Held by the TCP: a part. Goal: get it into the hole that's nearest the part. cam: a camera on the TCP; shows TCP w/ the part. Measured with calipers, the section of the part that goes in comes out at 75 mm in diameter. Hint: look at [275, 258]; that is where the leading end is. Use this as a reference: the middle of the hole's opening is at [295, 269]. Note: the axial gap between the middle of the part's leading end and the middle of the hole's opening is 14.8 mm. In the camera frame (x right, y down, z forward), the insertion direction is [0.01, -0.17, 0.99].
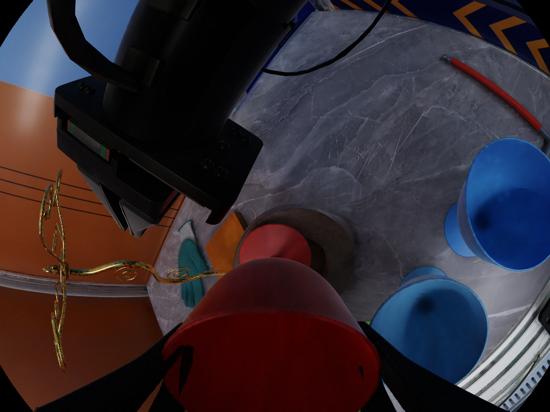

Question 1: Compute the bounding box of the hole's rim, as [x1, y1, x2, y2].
[260, 236, 328, 297]

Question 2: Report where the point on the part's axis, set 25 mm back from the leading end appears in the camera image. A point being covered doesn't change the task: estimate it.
[274, 267]

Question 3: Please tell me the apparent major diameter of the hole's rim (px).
68

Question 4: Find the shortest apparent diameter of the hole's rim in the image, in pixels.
60

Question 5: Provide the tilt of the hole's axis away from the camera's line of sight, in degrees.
27

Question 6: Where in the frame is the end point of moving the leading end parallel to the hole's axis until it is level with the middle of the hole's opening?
[275, 253]

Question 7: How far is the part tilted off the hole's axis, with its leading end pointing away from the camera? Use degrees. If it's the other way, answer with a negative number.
+5

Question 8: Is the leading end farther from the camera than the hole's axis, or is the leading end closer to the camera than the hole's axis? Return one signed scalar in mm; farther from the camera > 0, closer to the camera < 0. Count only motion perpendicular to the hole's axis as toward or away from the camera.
-22

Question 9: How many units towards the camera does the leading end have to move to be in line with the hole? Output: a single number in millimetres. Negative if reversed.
-22
